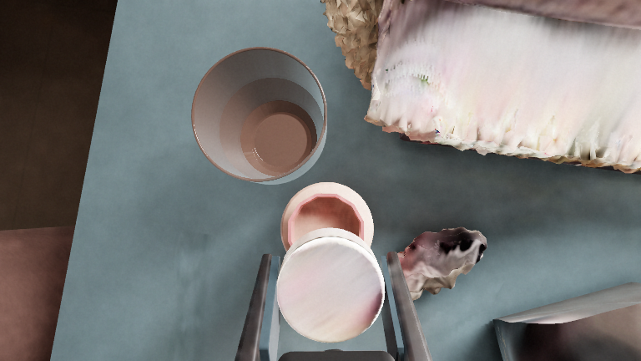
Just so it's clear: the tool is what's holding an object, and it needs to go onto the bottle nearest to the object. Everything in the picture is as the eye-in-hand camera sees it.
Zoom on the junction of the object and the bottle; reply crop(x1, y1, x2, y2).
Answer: crop(200, 91, 470, 361)
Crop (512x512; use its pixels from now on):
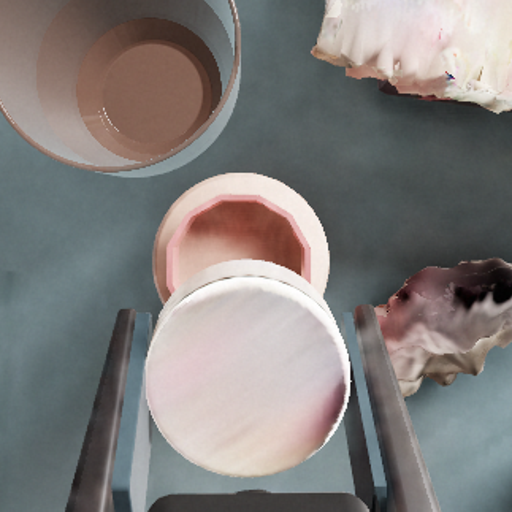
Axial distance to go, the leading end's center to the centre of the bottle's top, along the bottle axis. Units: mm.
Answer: Hard to tell from nearly end-on: roughly 7 to 27 mm. A look from the side would help.
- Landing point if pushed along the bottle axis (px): (246, 340)
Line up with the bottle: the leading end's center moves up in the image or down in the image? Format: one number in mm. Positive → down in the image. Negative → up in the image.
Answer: -17.4
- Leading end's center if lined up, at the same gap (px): (237, 269)
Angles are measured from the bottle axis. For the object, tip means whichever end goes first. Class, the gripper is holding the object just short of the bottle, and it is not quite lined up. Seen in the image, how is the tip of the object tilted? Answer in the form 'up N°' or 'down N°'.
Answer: up 11°
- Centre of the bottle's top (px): (238, 266)
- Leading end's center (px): (245, 348)
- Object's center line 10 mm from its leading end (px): (246, 365)
